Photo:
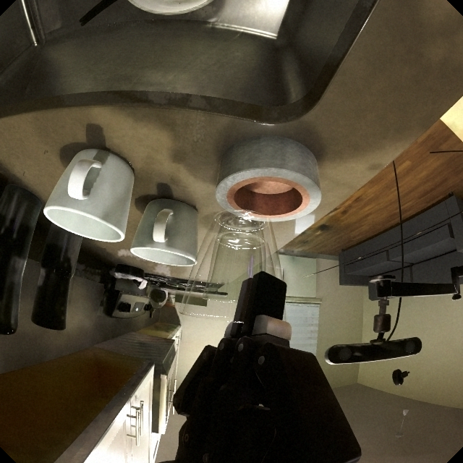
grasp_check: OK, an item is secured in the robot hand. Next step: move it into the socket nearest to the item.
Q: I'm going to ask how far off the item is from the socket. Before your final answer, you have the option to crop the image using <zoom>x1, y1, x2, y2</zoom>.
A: <zoom>70, 110, 350, 390</zoom>
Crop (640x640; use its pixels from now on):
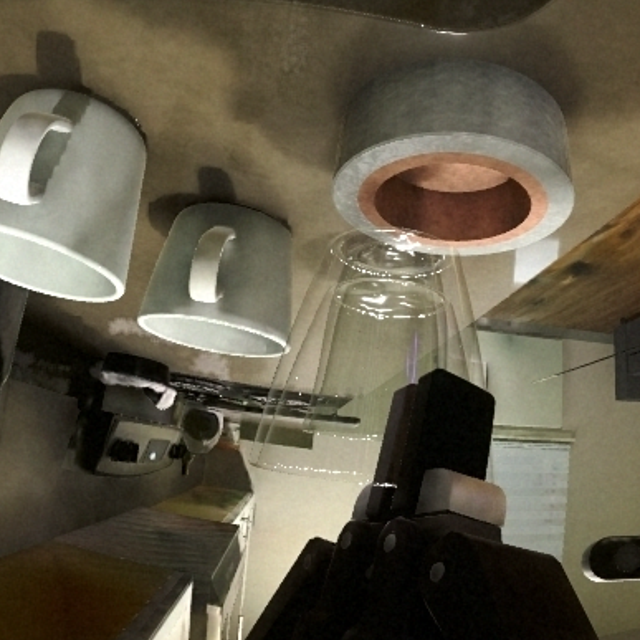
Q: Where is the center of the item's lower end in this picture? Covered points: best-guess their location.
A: [392, 253]
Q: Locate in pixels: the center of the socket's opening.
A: [452, 207]
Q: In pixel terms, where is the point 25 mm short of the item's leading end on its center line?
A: [387, 323]
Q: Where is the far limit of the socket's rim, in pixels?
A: [447, 241]
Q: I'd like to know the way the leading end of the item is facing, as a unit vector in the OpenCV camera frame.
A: [0.09, -0.93, 0.35]
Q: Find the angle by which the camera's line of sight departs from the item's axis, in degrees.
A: 67
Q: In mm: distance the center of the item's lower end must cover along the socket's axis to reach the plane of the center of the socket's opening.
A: 24 mm
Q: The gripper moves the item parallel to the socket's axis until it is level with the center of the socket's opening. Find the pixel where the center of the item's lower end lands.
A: [397, 194]
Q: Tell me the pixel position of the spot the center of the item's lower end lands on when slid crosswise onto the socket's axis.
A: [450, 265]
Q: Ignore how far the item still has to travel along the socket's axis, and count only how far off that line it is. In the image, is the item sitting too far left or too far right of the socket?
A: Left
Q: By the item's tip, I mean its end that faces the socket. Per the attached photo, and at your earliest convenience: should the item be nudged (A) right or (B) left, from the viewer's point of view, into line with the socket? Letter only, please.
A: A
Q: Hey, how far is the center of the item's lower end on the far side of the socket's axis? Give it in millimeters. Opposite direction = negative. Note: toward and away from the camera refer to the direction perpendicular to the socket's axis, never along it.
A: -7
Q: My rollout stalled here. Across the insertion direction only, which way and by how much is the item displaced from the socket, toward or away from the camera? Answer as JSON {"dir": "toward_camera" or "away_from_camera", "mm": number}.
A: {"dir": "toward_camera", "mm": 7}
